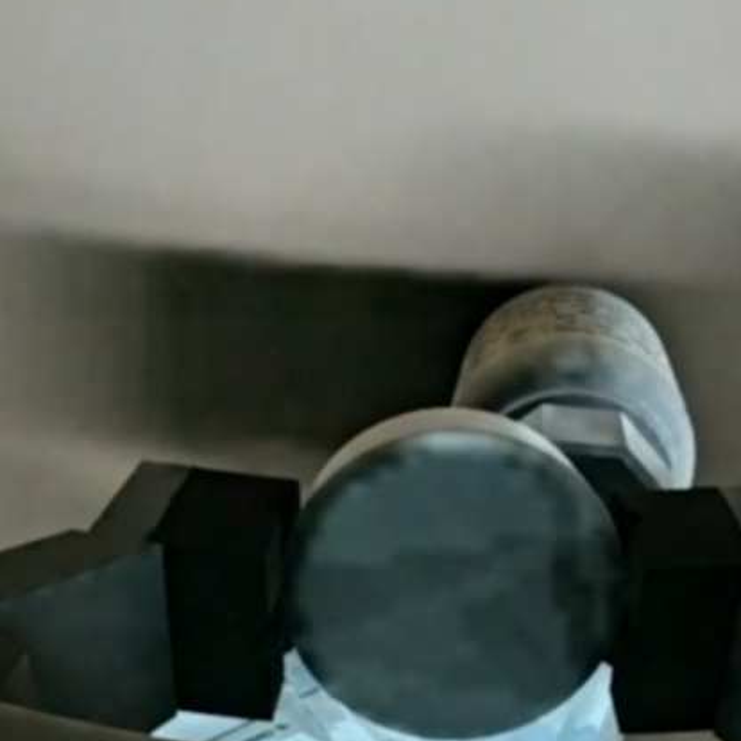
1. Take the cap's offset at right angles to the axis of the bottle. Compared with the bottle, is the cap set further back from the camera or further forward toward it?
Further forward

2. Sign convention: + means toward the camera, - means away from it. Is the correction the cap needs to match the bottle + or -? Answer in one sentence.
The correction is -.

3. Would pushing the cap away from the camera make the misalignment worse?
No

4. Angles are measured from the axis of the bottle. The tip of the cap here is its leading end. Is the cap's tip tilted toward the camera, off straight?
No.

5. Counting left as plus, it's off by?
12.4 mm

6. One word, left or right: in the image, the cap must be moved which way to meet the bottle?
right

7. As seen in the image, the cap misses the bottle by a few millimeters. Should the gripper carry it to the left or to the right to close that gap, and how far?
To the right, 12.4 mm

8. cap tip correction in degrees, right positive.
7

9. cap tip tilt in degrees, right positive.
-7

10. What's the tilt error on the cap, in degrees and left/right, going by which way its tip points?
7° left
